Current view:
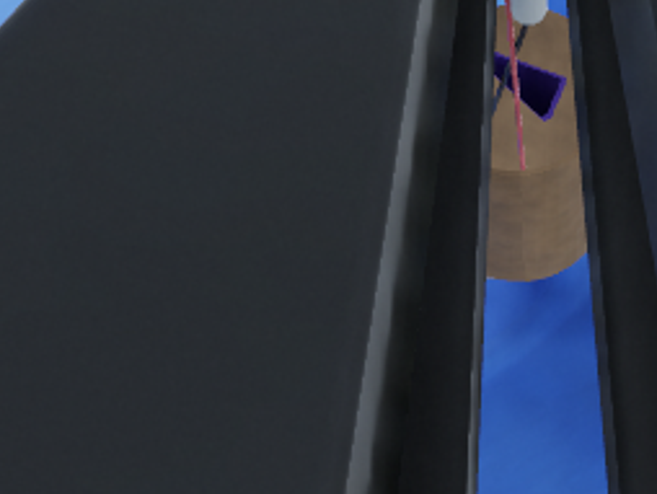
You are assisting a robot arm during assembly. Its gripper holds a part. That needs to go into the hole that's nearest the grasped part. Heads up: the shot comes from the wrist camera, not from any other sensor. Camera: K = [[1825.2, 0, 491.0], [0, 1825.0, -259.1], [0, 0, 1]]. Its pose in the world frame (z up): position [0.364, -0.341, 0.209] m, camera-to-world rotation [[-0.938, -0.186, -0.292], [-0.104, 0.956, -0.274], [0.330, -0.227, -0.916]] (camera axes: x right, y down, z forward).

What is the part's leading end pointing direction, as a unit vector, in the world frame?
[-0.37, 0.39, -0.84]
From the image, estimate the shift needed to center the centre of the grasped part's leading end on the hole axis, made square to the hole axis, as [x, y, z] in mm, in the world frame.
[-1.5, -7.7, -3.1]
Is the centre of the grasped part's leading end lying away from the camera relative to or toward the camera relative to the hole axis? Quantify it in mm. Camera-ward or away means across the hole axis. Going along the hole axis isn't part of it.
8.4 mm toward
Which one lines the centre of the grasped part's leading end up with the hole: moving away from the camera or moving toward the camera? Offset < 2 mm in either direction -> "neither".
Away
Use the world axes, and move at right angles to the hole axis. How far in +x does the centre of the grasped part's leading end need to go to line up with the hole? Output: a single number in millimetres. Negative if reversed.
-1.5
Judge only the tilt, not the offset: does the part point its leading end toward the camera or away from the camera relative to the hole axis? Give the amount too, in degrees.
1° away
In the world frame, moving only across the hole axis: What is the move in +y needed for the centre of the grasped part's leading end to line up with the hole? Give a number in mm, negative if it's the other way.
-7.7
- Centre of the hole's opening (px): (514, 84)
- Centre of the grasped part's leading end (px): (500, 160)
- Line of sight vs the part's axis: 27°
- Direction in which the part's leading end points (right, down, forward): [0.03, 0.64, 0.77]
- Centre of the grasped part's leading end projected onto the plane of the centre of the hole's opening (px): (500, 176)
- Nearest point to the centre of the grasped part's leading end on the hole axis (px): (514, 67)
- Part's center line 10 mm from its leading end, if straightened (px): (496, 97)
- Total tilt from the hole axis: 1°
